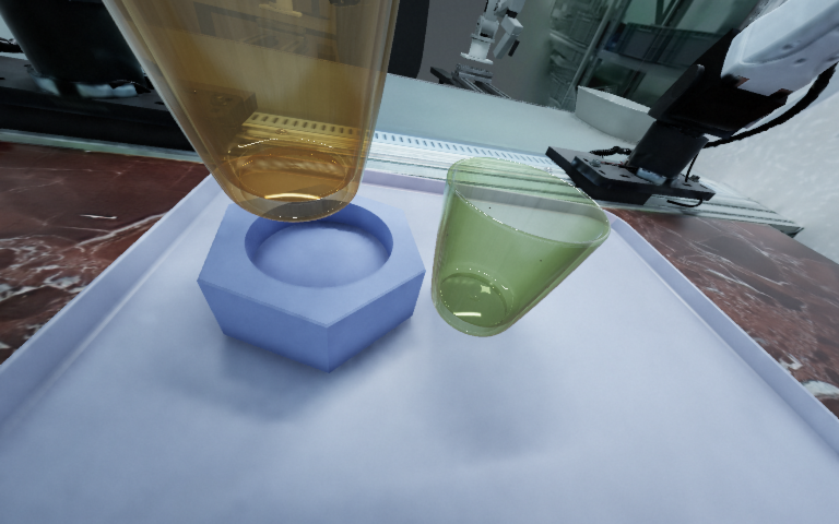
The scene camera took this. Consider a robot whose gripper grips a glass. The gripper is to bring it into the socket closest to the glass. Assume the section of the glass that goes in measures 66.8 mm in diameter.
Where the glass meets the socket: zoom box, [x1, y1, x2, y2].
[50, 0, 480, 430]
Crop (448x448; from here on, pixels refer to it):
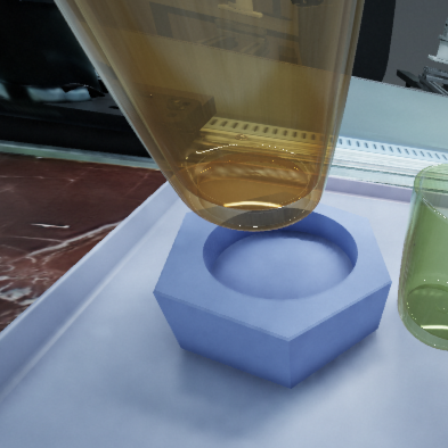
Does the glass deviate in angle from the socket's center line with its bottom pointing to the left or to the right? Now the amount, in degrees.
2° right
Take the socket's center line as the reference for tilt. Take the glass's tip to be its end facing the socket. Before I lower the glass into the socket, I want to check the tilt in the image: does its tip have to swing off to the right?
No
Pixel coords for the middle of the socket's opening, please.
[286, 245]
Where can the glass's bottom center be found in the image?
[257, 191]
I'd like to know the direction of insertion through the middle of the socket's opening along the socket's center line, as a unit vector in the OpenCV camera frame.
[-0.20, 0.72, 0.66]
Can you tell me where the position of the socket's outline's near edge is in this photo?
[293, 299]
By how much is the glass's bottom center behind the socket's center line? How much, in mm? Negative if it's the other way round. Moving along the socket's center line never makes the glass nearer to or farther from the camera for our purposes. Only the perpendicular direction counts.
24.1
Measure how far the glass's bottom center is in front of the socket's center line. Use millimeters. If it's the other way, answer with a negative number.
-24.1
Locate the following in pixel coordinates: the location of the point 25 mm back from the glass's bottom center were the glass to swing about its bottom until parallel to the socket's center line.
[251, 138]
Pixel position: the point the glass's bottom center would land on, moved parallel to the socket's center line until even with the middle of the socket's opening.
[260, 217]
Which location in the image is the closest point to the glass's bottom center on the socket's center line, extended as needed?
[285, 218]
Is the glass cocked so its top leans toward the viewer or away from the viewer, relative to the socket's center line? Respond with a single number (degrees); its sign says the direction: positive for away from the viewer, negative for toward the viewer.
-7
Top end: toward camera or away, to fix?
away
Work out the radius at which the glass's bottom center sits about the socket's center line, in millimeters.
26.5
